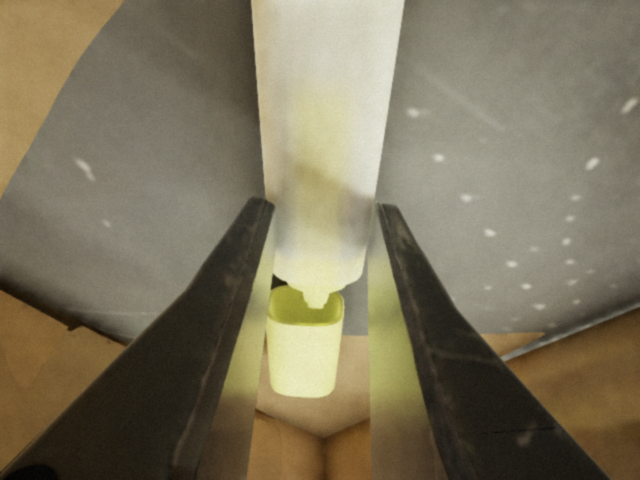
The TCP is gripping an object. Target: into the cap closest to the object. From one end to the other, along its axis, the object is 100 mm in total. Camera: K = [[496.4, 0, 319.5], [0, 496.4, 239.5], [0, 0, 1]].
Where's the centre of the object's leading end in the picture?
x=315, y=306
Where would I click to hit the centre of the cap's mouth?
x=304, y=304
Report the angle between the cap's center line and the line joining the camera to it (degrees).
39
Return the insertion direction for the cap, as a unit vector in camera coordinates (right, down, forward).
[-0.04, 0.73, 0.68]
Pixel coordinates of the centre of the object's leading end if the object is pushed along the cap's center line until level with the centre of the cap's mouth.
x=315, y=311
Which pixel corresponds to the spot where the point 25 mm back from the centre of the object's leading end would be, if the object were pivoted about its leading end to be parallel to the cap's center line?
x=318, y=245
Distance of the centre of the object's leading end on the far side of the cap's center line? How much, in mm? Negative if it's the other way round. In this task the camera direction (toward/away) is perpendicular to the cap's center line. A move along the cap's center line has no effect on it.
-2.4
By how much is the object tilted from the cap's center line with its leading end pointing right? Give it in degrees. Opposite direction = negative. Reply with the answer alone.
0
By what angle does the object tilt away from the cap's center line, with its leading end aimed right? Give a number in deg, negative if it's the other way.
0
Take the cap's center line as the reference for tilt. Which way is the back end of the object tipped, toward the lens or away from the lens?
Toward the lens
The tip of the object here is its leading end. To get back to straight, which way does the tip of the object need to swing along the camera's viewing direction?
Toward the camera
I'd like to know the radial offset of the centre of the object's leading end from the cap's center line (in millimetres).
4.0
